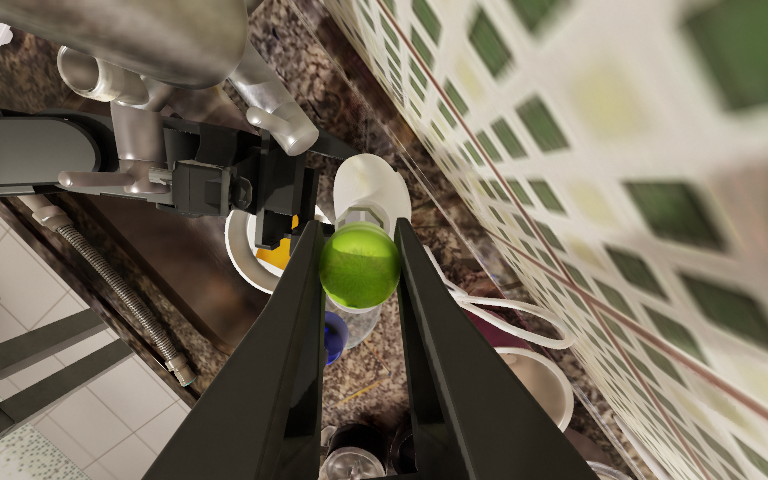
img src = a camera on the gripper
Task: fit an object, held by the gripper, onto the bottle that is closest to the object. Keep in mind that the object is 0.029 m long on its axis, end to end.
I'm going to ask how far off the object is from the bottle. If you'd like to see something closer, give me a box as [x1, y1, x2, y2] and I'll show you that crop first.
[300, 160, 450, 310]
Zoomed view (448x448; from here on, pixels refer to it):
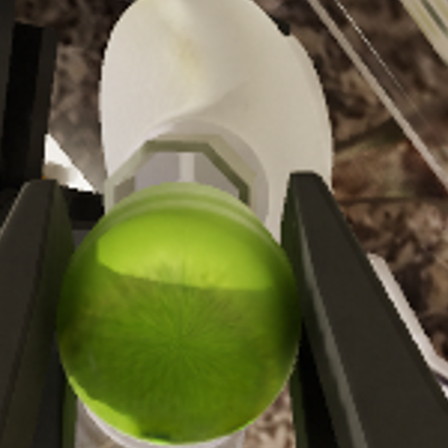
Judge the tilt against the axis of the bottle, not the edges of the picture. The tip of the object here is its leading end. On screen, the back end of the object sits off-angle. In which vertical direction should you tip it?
Down
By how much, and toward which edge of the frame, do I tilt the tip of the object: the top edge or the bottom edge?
4.0° toward the top edge
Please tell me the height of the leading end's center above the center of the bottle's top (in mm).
5 mm
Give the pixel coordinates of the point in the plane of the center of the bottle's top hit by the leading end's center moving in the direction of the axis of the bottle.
(187, 272)
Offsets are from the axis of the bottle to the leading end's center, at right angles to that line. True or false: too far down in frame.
True
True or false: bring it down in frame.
False
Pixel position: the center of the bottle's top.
(176, 214)
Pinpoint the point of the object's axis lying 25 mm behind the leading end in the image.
(180, 334)
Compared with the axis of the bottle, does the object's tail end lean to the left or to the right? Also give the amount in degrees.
right, 10.5°
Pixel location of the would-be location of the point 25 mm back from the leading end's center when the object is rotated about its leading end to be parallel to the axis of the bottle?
(135, 350)
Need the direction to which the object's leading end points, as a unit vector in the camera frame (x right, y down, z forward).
[-0.09, -0.15, 0.98]
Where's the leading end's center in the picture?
(180, 282)
